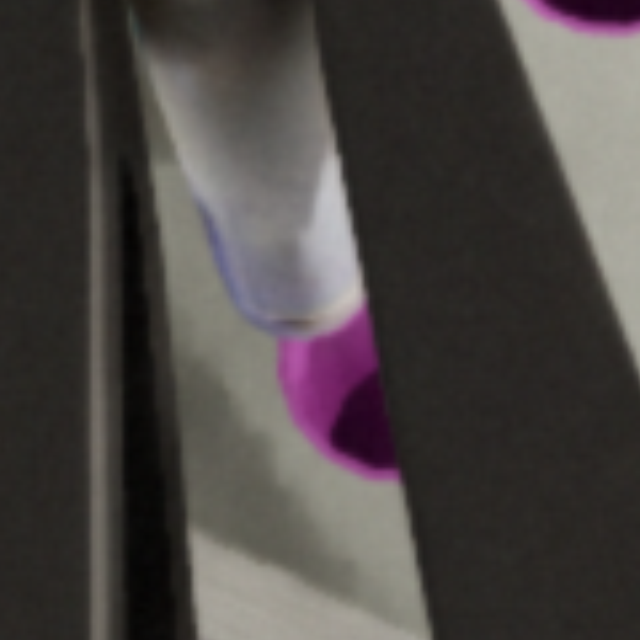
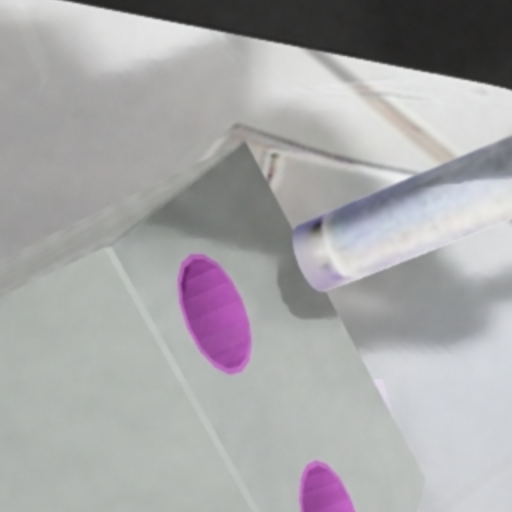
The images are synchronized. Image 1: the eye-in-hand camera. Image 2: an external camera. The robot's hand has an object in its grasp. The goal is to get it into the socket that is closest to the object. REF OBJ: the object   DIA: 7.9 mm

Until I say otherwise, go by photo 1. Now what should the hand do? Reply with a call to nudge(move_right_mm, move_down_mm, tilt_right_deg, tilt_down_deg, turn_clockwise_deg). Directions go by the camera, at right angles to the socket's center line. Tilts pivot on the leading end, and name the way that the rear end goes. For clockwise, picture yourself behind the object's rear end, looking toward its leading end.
nudge(4.7, 2.2, -1, 1, 0)

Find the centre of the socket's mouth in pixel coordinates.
(404, 355)

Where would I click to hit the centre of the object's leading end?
(298, 265)

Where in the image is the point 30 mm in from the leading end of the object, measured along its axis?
(245, 69)

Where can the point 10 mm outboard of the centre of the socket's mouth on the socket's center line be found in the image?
(391, 308)

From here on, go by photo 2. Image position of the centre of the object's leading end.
(310, 258)

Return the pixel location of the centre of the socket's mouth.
(216, 312)

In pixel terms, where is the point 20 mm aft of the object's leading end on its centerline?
(477, 190)

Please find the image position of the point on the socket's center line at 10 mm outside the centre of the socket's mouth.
(294, 278)

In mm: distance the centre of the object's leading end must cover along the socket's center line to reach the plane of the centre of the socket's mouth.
10.5 mm

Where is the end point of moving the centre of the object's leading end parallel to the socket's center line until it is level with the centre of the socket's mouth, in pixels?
(231, 293)

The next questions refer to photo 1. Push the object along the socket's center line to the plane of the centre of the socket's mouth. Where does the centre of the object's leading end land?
(316, 317)
